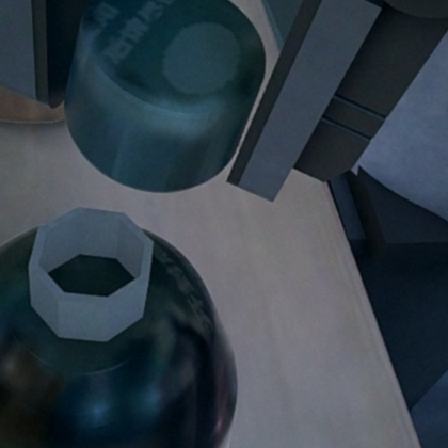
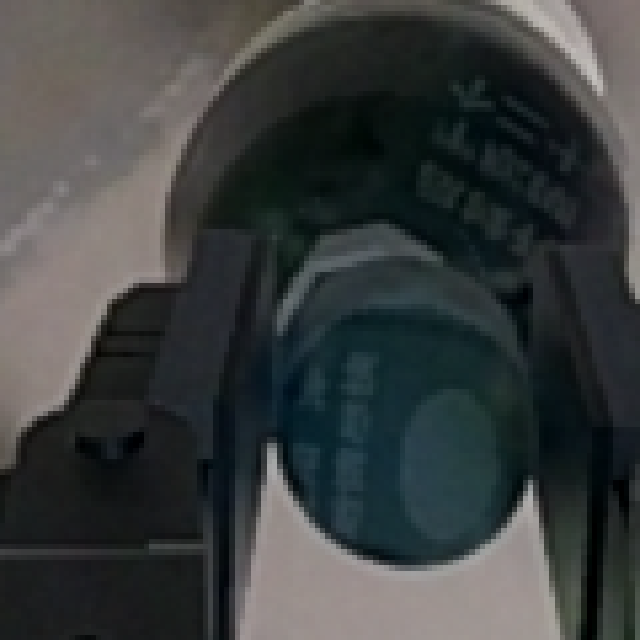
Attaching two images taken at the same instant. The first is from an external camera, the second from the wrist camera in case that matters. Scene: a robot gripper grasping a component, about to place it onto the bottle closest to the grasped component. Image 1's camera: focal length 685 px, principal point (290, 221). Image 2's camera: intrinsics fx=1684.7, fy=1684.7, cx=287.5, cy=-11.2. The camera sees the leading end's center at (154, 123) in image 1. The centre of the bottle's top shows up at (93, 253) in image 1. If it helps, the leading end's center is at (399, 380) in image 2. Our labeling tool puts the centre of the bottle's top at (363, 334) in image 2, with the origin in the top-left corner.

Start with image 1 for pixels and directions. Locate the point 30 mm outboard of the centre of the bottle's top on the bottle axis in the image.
(100, 118)
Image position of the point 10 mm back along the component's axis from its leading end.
(168, 70)
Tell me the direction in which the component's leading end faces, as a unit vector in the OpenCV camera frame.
[-0.33, 0.55, 0.77]
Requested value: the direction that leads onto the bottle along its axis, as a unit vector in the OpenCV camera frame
[-0.25, 0.61, 0.75]
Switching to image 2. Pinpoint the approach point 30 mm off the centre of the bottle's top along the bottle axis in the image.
(334, 430)
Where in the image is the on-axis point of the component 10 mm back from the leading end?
(403, 421)
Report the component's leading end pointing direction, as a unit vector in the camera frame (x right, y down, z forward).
[0.04, -0.13, 0.99]
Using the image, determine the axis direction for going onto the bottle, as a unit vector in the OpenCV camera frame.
[0.13, -0.09, 0.99]
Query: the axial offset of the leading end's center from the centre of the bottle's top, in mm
28.1
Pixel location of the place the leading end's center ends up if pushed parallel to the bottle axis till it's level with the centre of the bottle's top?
(417, 298)
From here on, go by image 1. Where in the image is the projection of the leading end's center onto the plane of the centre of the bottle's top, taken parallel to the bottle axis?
(138, 245)
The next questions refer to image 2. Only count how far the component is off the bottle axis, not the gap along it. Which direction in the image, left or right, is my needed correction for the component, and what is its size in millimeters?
Left, 4.7 mm
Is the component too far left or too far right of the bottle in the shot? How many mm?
Right, 4.7 mm
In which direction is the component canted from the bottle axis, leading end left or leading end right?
Left
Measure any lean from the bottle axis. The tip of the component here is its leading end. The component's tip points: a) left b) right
a
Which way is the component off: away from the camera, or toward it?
toward
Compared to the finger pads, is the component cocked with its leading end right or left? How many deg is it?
1° left
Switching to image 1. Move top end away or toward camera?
away
